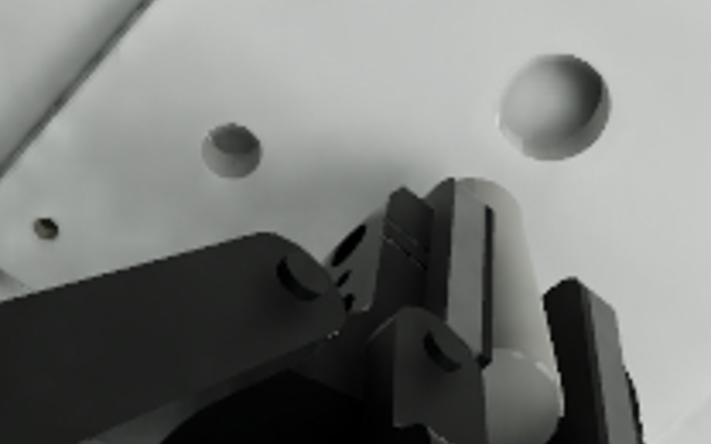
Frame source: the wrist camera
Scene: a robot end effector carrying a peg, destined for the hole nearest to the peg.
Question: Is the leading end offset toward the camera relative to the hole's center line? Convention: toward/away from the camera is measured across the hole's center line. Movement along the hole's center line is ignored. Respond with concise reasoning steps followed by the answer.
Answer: Leading end at (469, 226), hole at (553, 108)
Gap along the axis ≈ 13.6 mm
Pushed straight in, it lands at (462, 189)
Its miss has a component of 54.7 px away from the camera
Scale that way ≈ 6.01 px/mm
Offset = 54.7 / 6.01 = 9.1 mm
Final answer: No
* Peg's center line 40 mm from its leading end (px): (489, 369)
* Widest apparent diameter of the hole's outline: 114 px
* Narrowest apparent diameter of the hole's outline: 105 px
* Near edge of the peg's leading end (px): (455, 178)
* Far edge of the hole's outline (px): (565, 159)
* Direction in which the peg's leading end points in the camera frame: [-0.03, -0.42, 0.91]
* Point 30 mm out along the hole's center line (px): (582, 188)
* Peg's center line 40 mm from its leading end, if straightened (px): (494, 369)
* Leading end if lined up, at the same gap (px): (565, 142)
